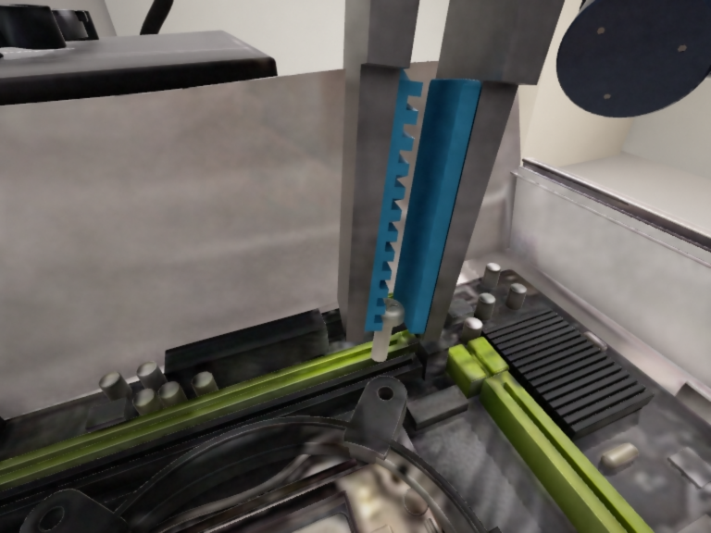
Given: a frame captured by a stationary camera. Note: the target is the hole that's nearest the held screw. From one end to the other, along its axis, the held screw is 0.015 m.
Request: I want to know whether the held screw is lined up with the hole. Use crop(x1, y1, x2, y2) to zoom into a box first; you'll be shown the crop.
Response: crop(300, 310, 450, 460)
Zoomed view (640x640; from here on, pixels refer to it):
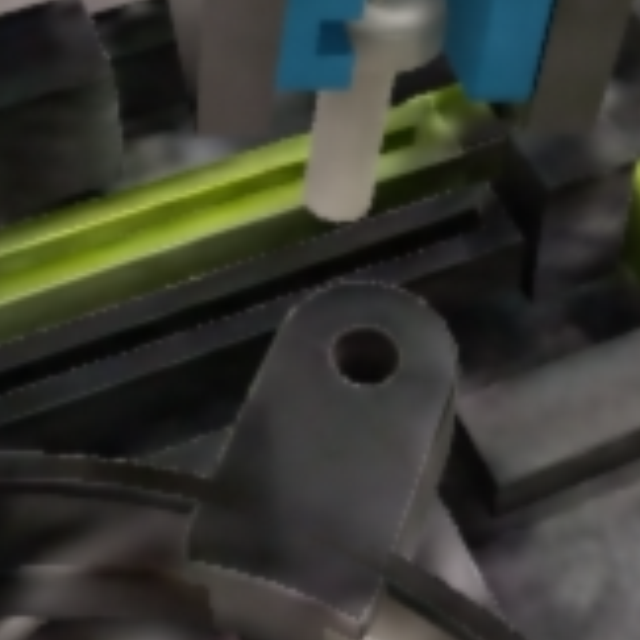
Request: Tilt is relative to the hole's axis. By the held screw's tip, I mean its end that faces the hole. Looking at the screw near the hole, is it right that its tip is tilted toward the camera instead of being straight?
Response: Yes
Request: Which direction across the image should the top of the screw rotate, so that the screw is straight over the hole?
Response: Left
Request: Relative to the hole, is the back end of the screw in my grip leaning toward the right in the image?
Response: Yes
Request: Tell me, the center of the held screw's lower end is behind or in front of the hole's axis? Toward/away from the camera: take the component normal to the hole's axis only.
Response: in front
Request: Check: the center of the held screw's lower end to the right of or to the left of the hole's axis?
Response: left
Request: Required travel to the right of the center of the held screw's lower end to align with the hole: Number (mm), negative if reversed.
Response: 2.1
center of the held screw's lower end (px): (335, 203)
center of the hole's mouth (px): (365, 355)
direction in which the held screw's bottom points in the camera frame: [-0.11, 0.89, 0.45]
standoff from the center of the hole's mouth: 17.2 mm
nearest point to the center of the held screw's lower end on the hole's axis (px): (372, 178)
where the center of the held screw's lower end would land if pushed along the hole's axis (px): (333, 380)
